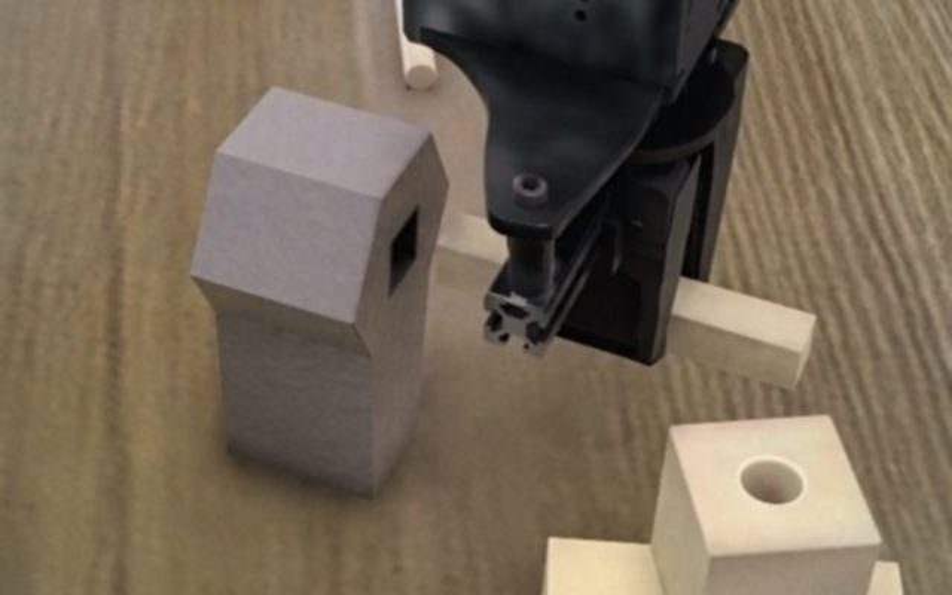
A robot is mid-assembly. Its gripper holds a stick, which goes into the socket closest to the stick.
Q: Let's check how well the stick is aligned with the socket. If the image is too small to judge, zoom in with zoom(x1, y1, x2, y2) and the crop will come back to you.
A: zoom(310, 110, 530, 330)
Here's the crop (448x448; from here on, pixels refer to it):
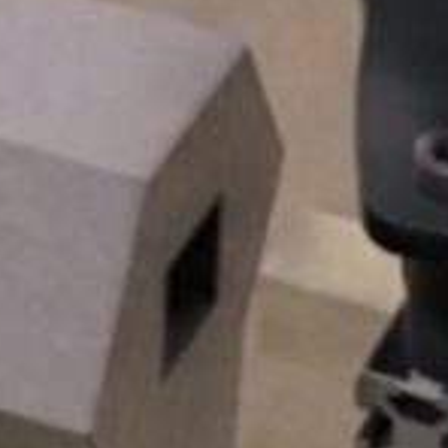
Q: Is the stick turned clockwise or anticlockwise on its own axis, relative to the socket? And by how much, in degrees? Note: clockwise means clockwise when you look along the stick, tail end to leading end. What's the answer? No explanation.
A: Anticlockwise, 4 degrees
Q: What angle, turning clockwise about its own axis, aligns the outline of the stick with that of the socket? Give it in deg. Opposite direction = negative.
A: +4
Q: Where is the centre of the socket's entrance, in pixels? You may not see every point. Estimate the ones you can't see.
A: (192, 286)
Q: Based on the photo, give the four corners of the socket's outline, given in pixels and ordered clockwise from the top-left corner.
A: (219, 200), (214, 299), (165, 371), (168, 271)
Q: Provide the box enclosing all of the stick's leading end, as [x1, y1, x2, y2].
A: [256, 203, 301, 353]
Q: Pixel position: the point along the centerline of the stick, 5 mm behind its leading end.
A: (329, 293)
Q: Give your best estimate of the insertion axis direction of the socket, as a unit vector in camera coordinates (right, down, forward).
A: [-0.93, -0.27, 0.25]
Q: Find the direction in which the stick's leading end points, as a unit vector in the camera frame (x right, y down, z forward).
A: [-0.92, -0.28, 0.27]
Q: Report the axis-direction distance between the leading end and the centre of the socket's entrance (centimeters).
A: 0.80 cm
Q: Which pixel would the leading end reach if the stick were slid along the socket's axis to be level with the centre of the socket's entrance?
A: (198, 255)
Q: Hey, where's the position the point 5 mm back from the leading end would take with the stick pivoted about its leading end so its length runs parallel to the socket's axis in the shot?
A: (329, 293)
